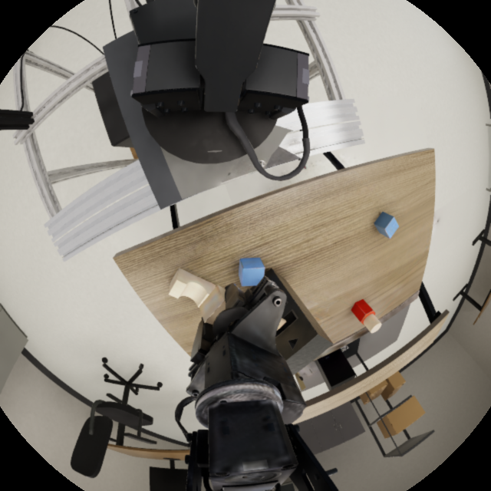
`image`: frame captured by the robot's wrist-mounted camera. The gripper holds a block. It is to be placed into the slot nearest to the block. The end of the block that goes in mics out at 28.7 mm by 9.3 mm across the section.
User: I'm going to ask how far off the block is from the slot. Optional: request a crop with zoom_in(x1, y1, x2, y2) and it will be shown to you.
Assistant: zoom_in(190, 230, 310, 350)
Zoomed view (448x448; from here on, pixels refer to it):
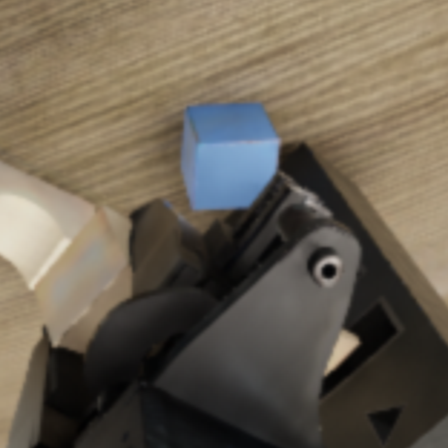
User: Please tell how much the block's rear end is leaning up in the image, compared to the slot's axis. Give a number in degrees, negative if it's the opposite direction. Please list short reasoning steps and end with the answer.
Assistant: Leading end at (326, 371)
50 mm back along its center line: (205, 329)
If it were straight, that would be at (208, 303)
The difference has a component of 23.1 px down in the image
At about 3.83 px/mm, that's 23.1 / 3.83 = 6.0 mm
Its rear end leans asin(6.0 / 50) = 7° that way, so its leading end points up in the image
Answer: -7
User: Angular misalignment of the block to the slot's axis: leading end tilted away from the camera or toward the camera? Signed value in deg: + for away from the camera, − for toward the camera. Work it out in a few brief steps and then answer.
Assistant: If it were straight, the block would be seen about 45° from end-on
It's seen about 40° from end-on
Its rear end leans 45 - 40 = 5° toward the camera, so its leading end points away from the camera
Answer: +5
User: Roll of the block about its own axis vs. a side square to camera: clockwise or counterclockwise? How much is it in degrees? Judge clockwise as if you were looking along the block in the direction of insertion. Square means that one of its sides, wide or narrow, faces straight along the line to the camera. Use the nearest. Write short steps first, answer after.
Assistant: Across its leading end, its midline runs from (294, 401) to (359, 339)
Square to the camera, that would run from (309, 415) to (342, 326)
So it's rolled about 34° clockwise
Answer: clockwise, 34°
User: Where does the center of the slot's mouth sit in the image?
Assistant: (347, 353)
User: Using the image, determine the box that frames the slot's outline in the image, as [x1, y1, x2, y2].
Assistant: [299, 301, 398, 405]
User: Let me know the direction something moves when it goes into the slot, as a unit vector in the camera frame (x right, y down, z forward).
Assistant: [0.70, 0.59, 0.41]
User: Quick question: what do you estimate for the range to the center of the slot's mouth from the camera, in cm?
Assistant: 23.7 cm
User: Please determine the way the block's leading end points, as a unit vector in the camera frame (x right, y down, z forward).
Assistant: [0.71, 0.48, 0.51]
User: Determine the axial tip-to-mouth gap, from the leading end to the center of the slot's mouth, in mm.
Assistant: 4.9 mm
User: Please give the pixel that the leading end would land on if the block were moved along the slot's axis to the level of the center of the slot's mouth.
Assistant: (336, 376)
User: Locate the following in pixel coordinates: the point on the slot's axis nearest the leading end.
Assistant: (337, 347)
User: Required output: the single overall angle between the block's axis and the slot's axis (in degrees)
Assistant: 9°
